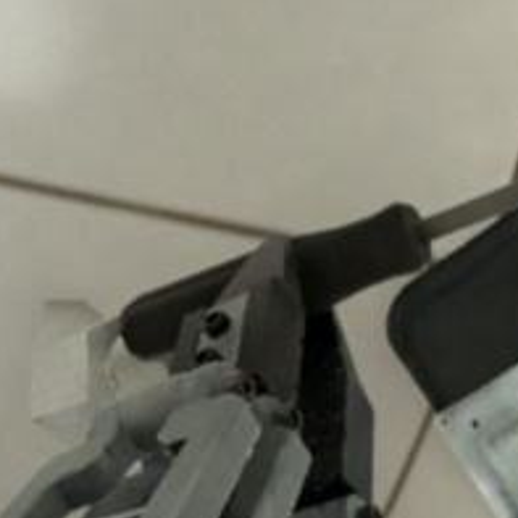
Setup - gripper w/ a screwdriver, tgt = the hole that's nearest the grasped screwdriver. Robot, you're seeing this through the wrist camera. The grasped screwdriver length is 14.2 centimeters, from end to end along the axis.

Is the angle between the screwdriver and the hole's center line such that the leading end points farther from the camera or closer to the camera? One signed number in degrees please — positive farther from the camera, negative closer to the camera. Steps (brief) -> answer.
If it were straight, the screwdriver would be seen about 41° from end-on
It's seen about 50° from end-on
Its rear end leans 50 - 41 = 9° farther from the camera, so its leading end points closer to the camera
So: -9
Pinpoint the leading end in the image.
(137, 333)
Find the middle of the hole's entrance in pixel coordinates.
(137, 372)
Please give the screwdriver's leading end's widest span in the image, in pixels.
63
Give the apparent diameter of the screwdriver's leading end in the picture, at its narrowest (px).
40
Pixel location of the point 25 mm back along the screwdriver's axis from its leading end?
(213, 307)
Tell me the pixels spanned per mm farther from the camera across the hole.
3.0
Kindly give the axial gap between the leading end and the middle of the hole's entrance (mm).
2.4
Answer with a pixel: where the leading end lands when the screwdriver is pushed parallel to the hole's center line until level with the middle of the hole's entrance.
(131, 335)
